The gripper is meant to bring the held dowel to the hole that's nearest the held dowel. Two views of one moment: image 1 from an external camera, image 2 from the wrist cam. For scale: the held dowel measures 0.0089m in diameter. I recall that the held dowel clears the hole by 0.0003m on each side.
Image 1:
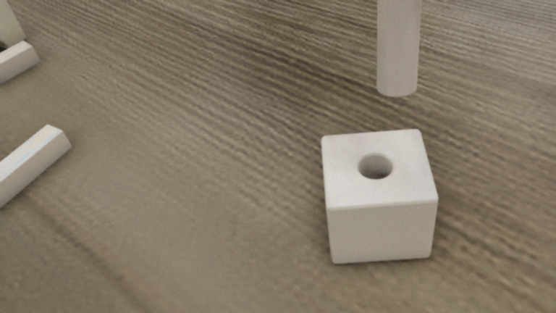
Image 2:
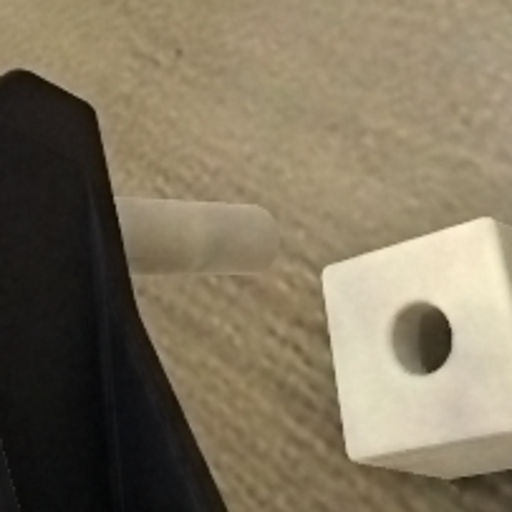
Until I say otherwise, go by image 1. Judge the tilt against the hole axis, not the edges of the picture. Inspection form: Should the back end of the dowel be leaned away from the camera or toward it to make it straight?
The back end should be leaned 11° toward the camera.
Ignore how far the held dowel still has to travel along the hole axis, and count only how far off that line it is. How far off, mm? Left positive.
-5 mm
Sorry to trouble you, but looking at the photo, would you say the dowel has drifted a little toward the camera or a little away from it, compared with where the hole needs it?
toward
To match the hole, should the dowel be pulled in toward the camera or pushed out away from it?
Pushed out
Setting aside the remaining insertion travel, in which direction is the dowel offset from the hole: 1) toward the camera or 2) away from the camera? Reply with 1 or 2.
1
